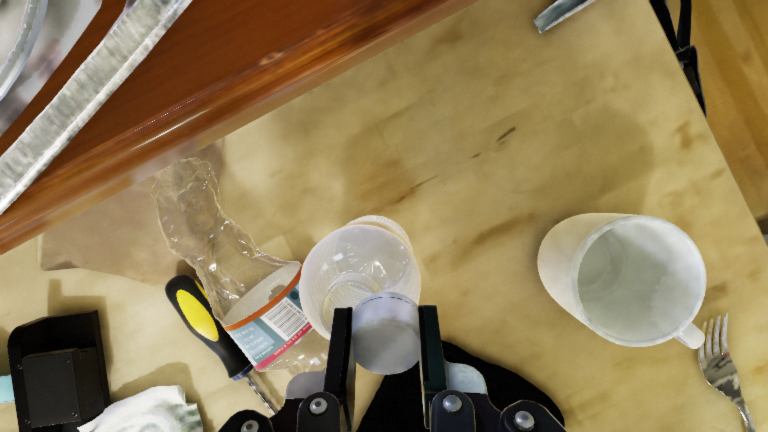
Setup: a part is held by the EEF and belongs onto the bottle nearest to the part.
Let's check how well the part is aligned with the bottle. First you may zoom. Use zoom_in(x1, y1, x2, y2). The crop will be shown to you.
zoom_in(290, 210, 490, 410)
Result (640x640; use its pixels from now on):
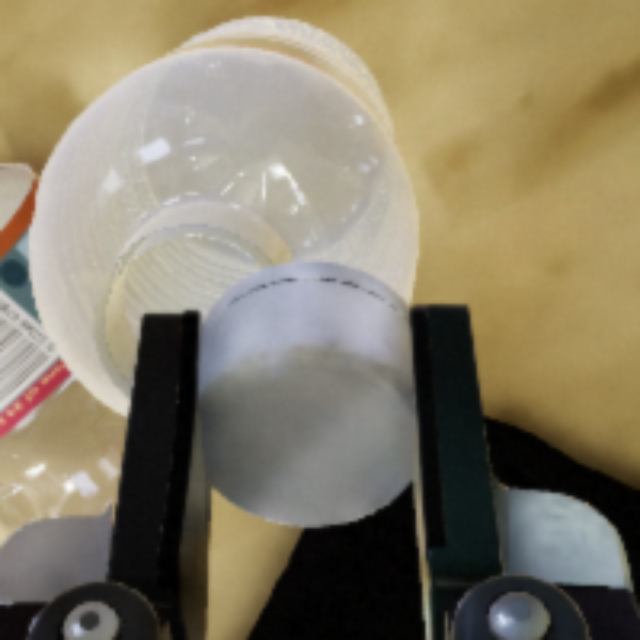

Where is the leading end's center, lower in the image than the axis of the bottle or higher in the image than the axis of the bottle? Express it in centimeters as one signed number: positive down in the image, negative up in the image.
-0.04

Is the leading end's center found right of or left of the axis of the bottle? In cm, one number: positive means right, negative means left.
1.54

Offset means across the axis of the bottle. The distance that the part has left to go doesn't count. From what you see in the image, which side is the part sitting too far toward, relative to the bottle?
The right

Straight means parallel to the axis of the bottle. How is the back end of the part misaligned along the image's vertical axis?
Tilted down
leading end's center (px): (310, 352)
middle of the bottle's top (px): (192, 323)
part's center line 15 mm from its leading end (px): (308, 439)
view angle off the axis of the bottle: 15°
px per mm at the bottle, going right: 7.8
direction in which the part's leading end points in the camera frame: [0.03, -0.42, 0.91]
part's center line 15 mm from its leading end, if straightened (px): (308, 390)
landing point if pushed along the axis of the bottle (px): (313, 321)
